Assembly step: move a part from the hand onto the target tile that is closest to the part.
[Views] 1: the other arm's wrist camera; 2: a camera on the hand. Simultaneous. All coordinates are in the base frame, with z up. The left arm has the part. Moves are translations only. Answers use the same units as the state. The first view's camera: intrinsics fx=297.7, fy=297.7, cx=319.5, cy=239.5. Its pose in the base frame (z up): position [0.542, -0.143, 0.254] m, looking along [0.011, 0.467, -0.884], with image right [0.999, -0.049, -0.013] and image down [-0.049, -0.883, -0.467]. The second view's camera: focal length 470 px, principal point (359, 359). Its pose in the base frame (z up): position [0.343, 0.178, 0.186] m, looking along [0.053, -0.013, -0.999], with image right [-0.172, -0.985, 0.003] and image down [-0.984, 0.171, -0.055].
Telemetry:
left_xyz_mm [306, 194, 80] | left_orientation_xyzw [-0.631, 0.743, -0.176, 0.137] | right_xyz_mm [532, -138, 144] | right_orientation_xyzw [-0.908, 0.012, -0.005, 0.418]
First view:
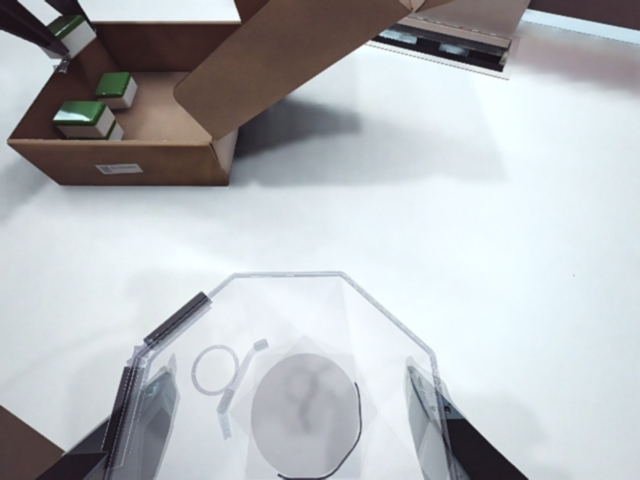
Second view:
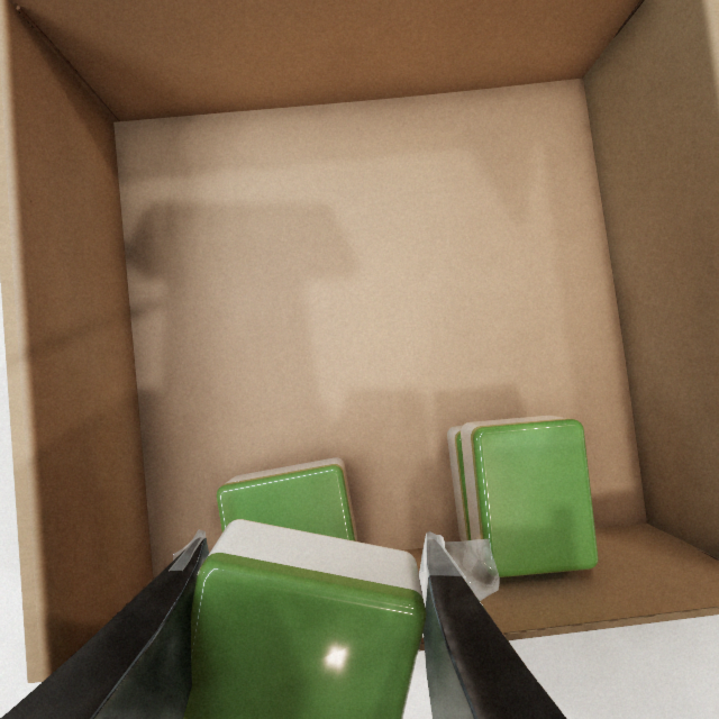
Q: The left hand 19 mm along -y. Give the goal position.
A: [306, 175, 80]
